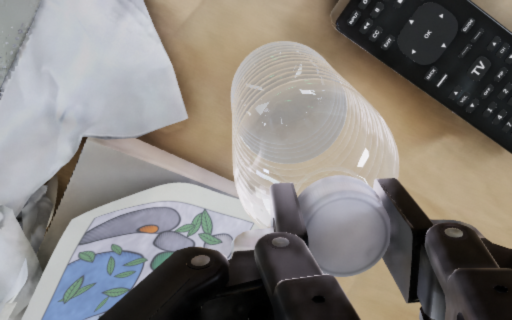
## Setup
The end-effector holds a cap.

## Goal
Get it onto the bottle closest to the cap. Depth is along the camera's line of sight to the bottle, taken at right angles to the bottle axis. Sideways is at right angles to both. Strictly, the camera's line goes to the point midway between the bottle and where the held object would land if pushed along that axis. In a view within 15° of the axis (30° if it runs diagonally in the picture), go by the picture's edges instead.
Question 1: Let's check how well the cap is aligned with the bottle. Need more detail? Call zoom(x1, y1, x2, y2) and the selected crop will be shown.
zoom(230, 130, 420, 320)
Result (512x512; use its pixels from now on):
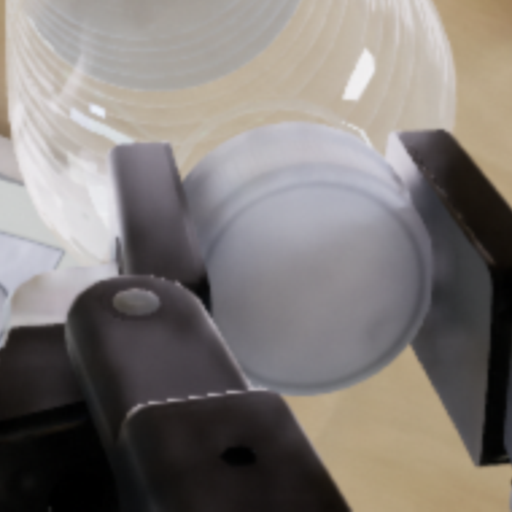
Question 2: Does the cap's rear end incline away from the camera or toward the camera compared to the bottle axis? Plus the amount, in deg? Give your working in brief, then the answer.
If it were straight, the cap would be seen about 27° from end-on
It's seen about 27° from end-on
Its rear end leans 27 - 27 = 0°
=> 0 degrees
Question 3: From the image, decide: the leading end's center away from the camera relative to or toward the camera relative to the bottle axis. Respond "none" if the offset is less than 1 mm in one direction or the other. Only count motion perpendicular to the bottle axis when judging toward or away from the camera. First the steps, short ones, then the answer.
Leading end at [287, 240], bottle at [275, 213]
Gap along the axis ≈ 7.8 mm
Pushed straight on, it lands at [275, 212]
Its miss has a component of 1.0 px toward the camera
Scale that way ≈ 7.76 px/mm
Offset = 1.0 / 7.76 = 0.1 mm
=> none
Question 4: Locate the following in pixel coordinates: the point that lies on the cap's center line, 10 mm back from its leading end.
[305, 279]
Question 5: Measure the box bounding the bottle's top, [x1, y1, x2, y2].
[158, 102, 391, 318]
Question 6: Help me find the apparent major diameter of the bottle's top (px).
237 px
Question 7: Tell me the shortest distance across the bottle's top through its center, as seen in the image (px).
213 px
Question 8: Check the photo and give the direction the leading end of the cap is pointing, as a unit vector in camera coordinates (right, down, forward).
[-0.05, -0.31, 0.95]
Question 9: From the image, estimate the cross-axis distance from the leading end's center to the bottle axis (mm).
0.1 mm
